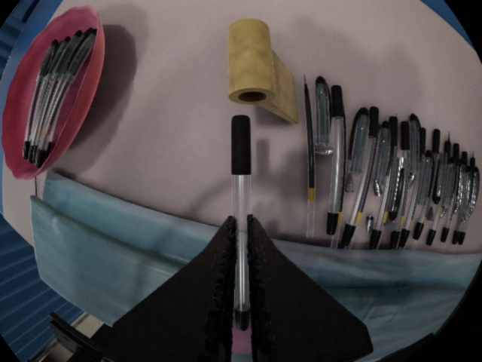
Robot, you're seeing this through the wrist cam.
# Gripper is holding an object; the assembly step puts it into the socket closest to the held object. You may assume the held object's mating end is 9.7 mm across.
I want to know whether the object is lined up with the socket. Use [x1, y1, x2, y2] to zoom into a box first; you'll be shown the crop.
[160, 60, 290, 190]
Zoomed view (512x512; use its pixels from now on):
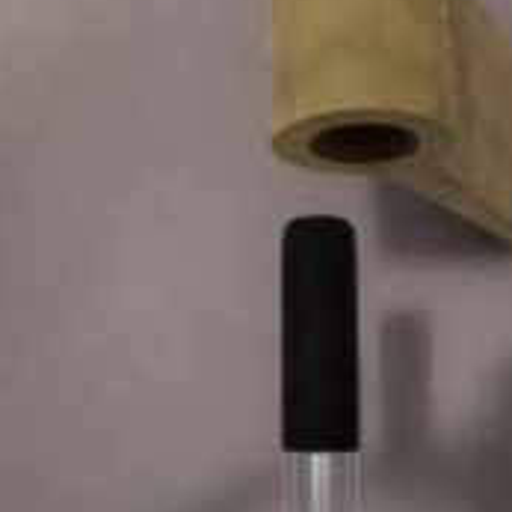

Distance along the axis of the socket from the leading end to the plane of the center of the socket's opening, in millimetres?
9.5 mm

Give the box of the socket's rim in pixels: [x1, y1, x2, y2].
[307, 123, 419, 163]

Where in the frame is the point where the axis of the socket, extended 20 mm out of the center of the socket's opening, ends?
(370, 300)

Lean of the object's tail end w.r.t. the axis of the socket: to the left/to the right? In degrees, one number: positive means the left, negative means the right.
1

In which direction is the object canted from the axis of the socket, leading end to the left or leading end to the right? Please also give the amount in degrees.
1° right

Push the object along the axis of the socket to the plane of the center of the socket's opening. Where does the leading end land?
(316, 152)

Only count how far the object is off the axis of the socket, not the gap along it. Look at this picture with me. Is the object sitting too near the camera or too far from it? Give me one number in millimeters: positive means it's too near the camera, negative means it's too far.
-2.3 mm

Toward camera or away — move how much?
2.3 mm toward the camera.

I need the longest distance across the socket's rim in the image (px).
113

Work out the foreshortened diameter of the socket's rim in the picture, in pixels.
40

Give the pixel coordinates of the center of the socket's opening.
(363, 144)

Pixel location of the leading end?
(318, 223)

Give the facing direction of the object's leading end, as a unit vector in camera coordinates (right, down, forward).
[-0.01, -1.00, -0.06]

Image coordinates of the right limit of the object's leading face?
(355, 222)

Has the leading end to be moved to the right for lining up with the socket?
Yes

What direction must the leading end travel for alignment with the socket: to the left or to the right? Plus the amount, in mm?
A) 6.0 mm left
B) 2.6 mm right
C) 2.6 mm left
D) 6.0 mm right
D

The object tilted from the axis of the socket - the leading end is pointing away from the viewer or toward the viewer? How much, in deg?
0°
